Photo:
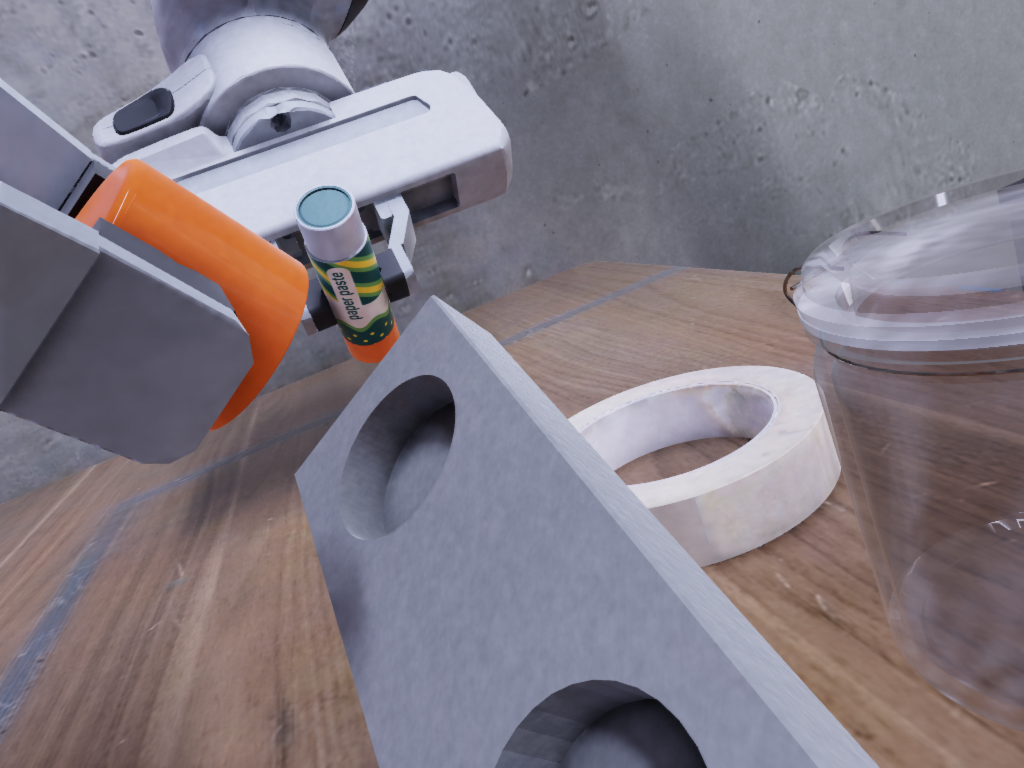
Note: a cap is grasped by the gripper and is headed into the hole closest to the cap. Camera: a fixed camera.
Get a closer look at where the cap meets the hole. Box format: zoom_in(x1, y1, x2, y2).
zoom_in(130, 150, 660, 680)
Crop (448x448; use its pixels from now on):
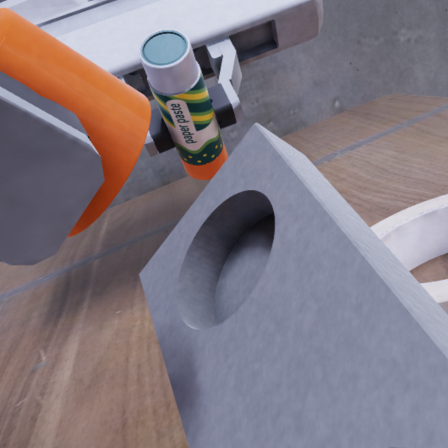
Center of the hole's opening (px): (223, 257)
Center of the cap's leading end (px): (100, 163)
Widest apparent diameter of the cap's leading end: 164 px
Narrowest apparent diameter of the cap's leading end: 56 px
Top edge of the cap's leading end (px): (141, 94)
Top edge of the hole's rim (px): (258, 191)
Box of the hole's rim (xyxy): [177, 190, 275, 329]
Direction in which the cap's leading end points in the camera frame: [0.67, 0.45, 0.60]
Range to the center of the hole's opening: 13.6 cm
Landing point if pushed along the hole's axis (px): (257, 247)
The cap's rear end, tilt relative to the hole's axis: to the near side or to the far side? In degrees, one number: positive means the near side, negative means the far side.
1
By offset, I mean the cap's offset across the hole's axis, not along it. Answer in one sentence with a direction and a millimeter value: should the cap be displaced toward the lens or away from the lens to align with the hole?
It should be displaced 9.7 mm away from the lens.
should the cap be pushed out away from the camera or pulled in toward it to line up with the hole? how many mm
pushed out away from the camera, 9.7 mm
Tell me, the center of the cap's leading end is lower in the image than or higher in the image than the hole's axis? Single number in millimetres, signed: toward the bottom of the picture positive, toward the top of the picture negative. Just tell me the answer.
-4.8
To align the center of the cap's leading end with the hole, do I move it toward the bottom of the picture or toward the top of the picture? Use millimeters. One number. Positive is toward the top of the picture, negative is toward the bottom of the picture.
-4.8
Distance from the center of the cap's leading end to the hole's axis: 10.9 mm
